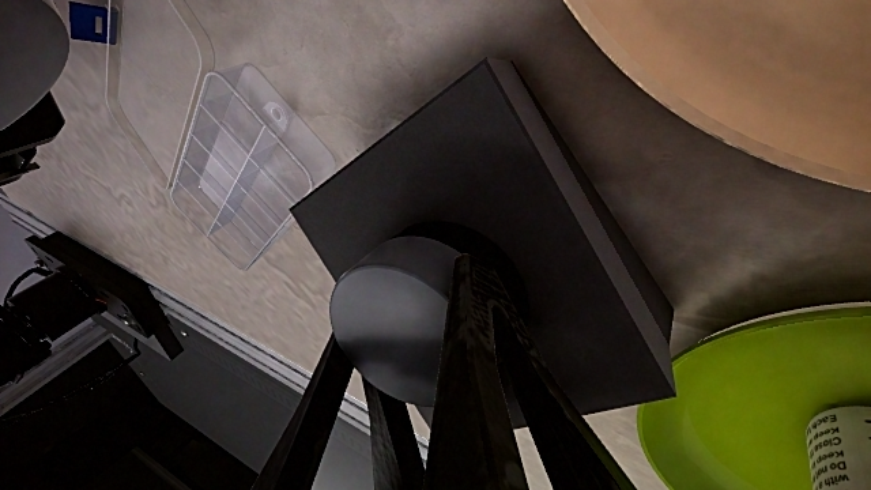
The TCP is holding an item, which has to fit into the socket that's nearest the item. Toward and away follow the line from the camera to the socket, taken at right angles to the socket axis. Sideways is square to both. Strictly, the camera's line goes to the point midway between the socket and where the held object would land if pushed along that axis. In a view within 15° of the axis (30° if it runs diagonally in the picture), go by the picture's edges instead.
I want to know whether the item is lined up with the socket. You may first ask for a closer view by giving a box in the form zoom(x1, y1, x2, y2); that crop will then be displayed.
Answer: zoom(330, 170, 630, 470)
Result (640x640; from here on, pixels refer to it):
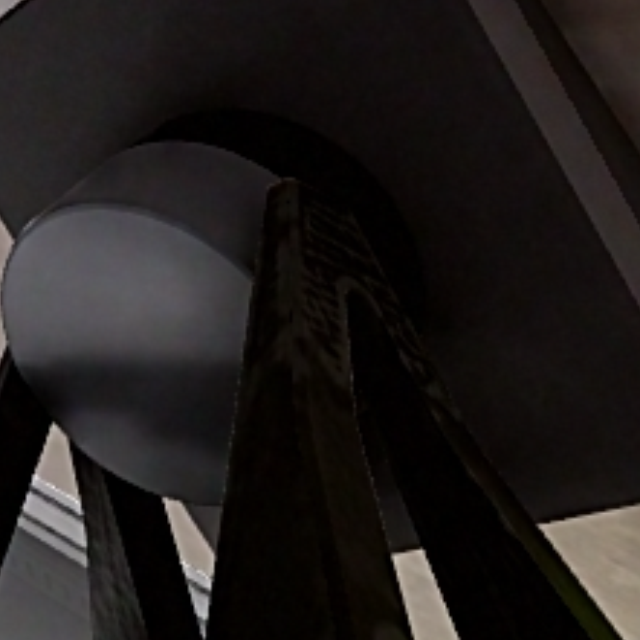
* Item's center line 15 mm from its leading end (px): (158, 351)
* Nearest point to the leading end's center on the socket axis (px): (227, 303)
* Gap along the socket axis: 8.2 mm
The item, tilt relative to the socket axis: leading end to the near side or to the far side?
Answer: Near side
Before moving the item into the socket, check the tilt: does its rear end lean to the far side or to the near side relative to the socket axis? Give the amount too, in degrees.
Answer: Far side, 5.0 degrees
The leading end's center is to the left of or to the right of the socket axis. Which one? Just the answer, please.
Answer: Left
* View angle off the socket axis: 36.0 degrees
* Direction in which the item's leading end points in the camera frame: [0.42, -0.42, 0.81]
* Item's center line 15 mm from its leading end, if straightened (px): (160, 344)
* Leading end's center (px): (206, 292)
